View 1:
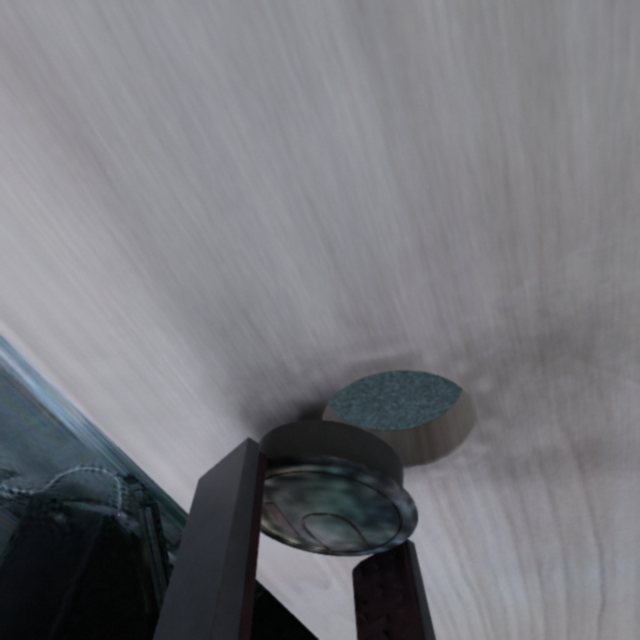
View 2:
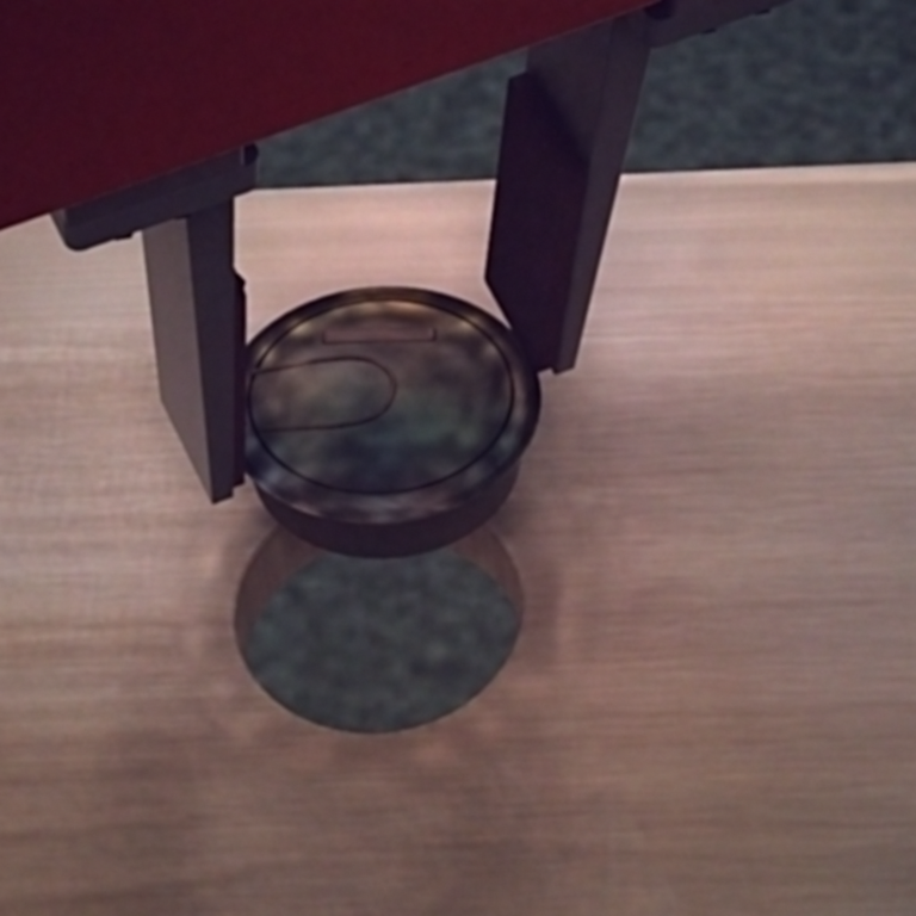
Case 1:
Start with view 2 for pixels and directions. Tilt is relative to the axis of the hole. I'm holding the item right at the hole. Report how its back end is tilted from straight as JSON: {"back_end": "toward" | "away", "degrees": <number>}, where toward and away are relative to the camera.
{"back_end": "away", "degrees": 7}
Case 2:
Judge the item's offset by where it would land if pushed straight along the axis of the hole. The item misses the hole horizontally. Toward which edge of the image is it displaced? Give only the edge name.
right
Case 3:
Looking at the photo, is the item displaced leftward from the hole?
No
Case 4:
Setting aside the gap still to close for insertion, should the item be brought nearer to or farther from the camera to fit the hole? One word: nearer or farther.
nearer
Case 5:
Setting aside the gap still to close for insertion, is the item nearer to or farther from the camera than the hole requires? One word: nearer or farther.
farther
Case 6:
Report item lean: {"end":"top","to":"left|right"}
{"end":"top","to":"right"}
